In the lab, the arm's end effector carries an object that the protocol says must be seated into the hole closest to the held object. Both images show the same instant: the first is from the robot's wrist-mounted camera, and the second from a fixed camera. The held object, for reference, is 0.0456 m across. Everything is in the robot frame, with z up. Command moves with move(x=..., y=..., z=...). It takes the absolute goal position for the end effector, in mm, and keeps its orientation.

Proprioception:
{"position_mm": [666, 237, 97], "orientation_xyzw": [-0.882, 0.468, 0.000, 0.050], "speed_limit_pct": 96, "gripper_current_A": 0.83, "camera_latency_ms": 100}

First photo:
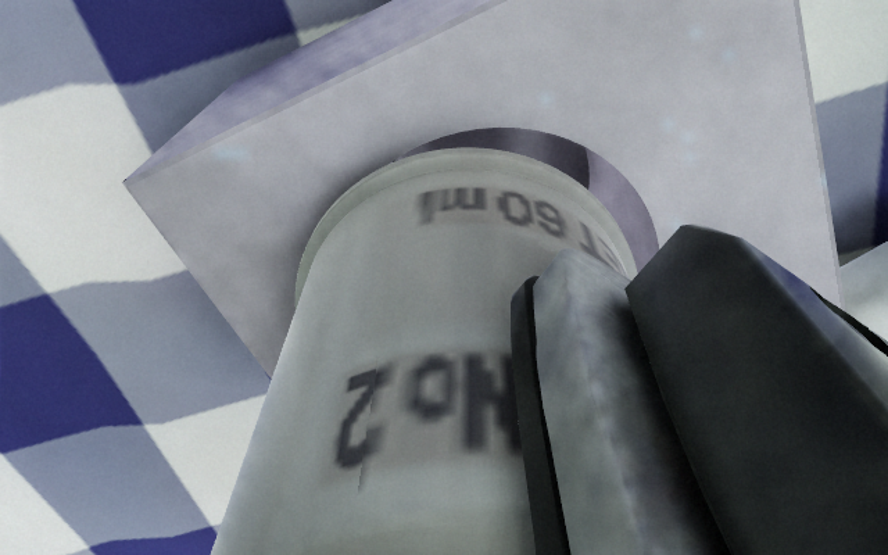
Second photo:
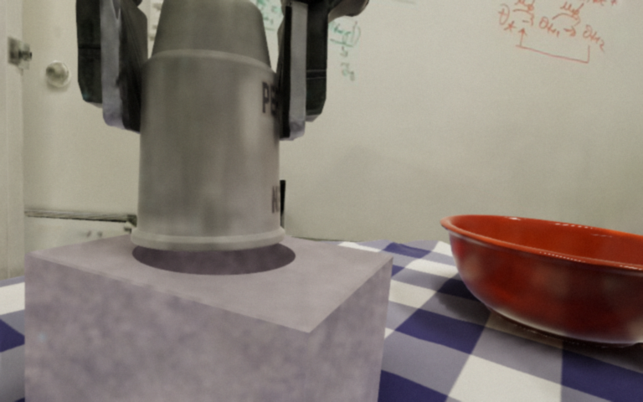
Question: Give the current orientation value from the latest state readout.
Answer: [-0.882, 0.468, 0.000, 0.050]

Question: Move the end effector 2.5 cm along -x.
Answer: move(x=641, y=237, z=97)
